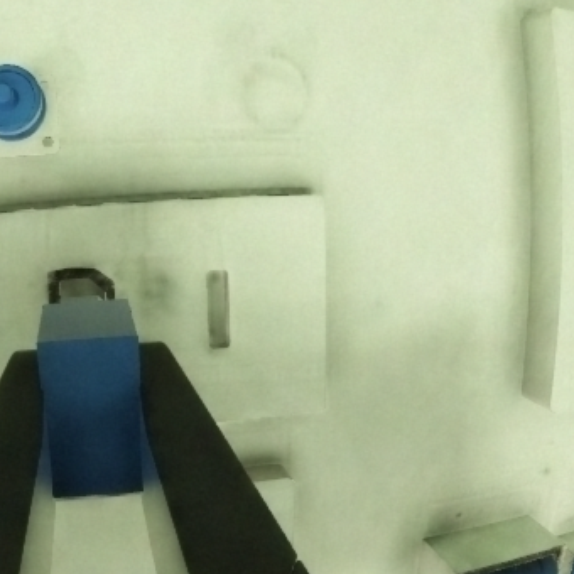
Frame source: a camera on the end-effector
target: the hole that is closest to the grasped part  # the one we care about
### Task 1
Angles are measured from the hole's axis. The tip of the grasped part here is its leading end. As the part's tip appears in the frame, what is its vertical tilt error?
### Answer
Tip tilted up
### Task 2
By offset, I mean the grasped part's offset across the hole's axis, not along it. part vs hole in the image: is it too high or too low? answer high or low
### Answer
high
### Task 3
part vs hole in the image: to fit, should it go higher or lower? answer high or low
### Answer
low
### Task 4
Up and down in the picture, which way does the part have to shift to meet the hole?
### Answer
Down
